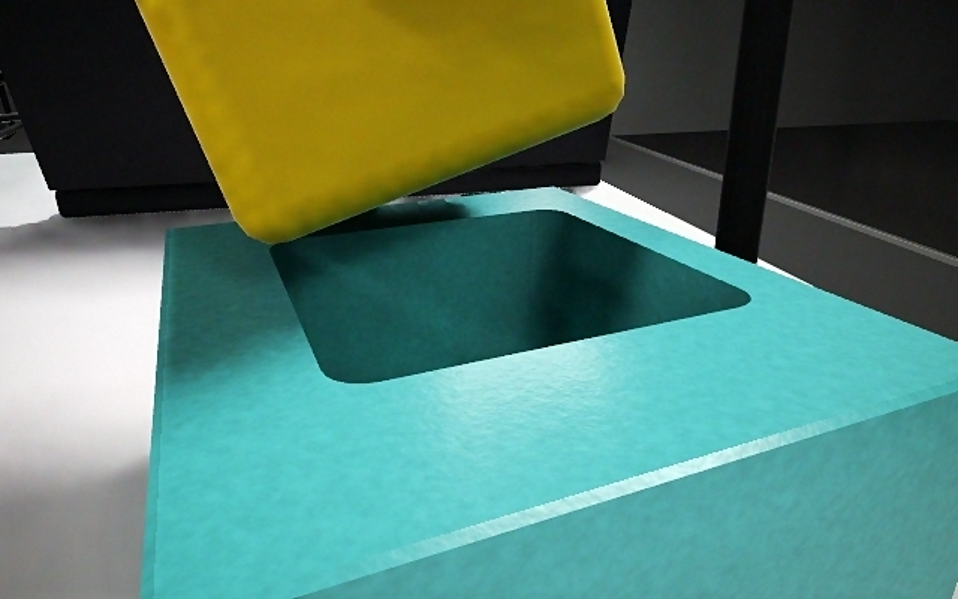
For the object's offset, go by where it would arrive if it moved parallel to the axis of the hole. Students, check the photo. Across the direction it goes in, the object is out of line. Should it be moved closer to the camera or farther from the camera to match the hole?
Closer

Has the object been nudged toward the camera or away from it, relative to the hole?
Away from it

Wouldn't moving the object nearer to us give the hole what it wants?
Yes

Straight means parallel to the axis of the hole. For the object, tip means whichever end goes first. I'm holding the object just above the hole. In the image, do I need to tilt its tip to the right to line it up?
No

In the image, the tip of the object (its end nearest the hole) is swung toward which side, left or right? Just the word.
right

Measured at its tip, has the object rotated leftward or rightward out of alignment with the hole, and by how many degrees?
Rightward, 17.3°

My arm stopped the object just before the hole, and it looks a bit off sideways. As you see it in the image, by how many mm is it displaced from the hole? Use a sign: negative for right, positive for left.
+13.2 mm

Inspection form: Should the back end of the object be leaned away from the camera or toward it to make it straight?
The back end should be leaned 4.4° toward the camera.

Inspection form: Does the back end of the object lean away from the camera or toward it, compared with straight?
The back end leans 4.4° away from the camera.

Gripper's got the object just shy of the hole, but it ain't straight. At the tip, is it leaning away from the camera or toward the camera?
Toward
